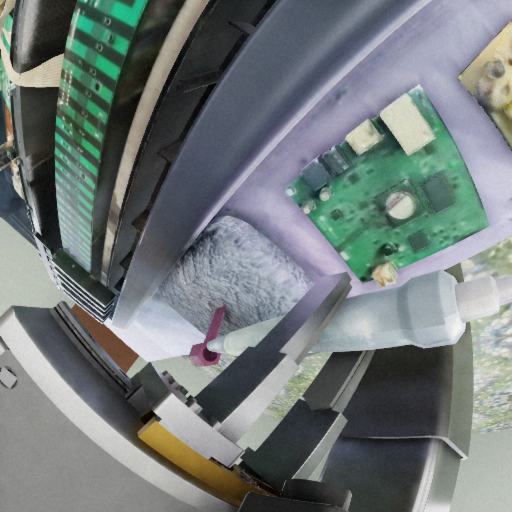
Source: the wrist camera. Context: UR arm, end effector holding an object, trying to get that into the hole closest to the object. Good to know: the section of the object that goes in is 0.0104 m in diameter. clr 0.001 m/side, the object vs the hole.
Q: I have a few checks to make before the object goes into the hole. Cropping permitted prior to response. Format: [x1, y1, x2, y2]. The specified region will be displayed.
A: [170, 300, 270, 400]
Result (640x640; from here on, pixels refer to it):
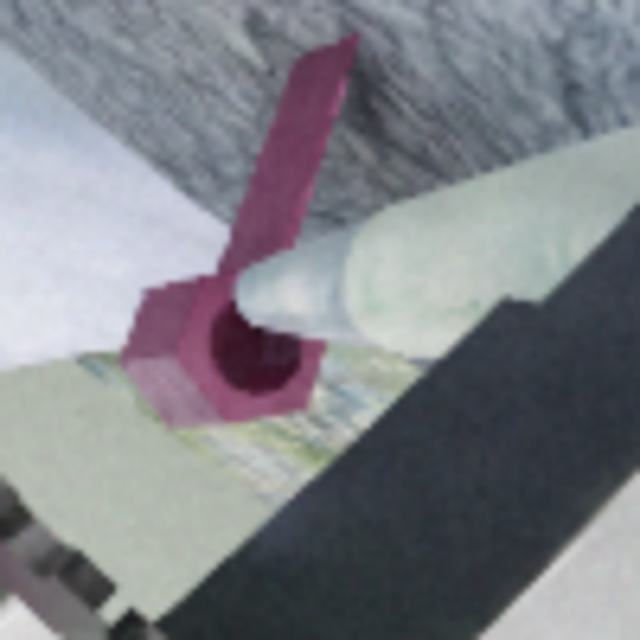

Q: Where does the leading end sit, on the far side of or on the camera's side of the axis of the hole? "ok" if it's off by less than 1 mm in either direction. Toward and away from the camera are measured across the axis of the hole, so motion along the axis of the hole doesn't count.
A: far side

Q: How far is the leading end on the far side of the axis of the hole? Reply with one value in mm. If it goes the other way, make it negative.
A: 1.9

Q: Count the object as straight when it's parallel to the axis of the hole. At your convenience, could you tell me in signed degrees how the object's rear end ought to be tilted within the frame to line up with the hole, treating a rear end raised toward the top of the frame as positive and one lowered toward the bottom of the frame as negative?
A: +4°

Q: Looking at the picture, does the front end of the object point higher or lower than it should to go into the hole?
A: higher
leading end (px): (263, 294)
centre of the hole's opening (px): (256, 344)
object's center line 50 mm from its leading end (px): (500, 277)
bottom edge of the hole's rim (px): (266, 394)
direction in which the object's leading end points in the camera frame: [-0.59, 0.32, 0.74]
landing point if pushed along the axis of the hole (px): (261, 295)
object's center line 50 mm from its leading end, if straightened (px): (490, 246)
